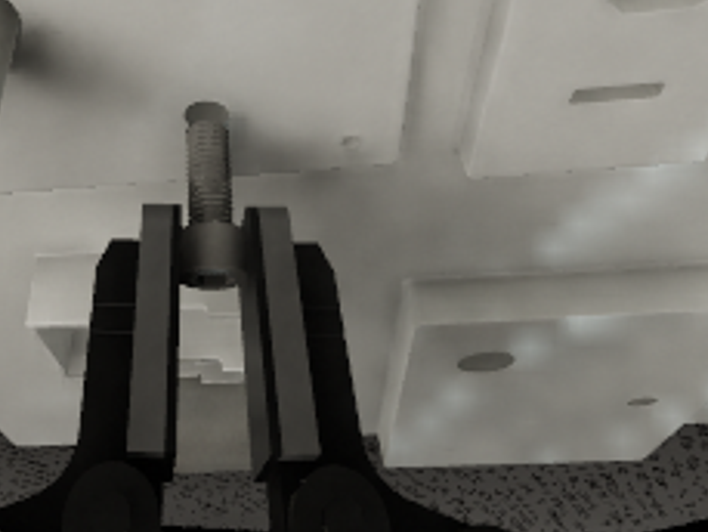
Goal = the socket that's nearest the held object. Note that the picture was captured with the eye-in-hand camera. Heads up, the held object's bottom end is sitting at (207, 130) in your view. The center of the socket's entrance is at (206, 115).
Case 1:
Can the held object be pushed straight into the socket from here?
Not yet. Swing the held object's tail end 9.5° closer to the camera, pivoting on its leading end. Move the held object 1.9 mm farther from the camera. Then slide it straight in.
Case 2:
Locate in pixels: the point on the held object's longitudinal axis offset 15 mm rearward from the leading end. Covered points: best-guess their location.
(210, 204)
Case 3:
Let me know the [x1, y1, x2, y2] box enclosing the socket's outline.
[184, 101, 228, 128]
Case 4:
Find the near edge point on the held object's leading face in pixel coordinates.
(207, 120)
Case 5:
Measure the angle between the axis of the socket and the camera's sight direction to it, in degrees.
52.1
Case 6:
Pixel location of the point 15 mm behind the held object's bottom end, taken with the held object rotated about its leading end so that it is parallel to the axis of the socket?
(209, 198)
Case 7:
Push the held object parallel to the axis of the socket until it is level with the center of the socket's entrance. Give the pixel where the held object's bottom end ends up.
(206, 109)
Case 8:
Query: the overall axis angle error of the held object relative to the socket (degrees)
9.5
